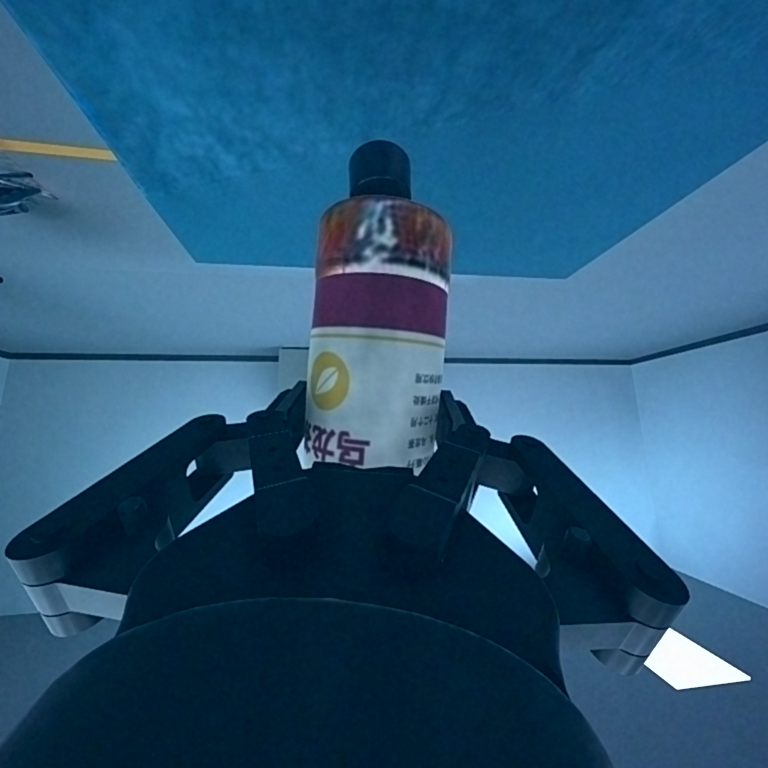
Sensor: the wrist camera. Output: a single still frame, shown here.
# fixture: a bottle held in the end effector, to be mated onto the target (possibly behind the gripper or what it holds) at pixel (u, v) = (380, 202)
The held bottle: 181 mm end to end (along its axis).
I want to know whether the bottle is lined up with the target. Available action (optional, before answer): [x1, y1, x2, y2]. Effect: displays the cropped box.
[140, 100, 540, 500]
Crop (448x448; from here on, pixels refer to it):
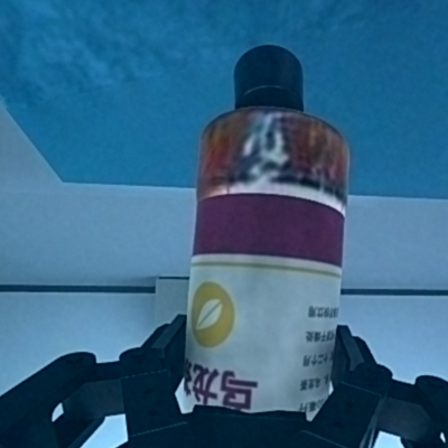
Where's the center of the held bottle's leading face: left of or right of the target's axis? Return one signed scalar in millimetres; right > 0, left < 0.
+2.3
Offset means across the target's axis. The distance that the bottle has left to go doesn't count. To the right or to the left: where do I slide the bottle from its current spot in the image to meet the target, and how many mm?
To the left, 2.3 mm
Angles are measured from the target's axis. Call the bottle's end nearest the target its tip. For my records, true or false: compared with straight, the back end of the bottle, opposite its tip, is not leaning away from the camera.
False
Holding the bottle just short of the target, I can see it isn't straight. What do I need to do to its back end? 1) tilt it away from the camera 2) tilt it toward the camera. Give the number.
2
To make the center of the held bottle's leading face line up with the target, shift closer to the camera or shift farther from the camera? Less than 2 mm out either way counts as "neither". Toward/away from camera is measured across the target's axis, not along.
neither
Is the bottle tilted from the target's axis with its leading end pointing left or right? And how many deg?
Right, 6°
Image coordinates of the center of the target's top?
[269, 115]
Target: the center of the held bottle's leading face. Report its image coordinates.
[275, 143]
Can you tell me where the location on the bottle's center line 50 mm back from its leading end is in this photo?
[266, 260]
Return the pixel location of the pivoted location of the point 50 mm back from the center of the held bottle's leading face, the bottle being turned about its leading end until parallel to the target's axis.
[277, 254]
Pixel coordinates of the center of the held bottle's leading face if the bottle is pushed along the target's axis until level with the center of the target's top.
[274, 114]
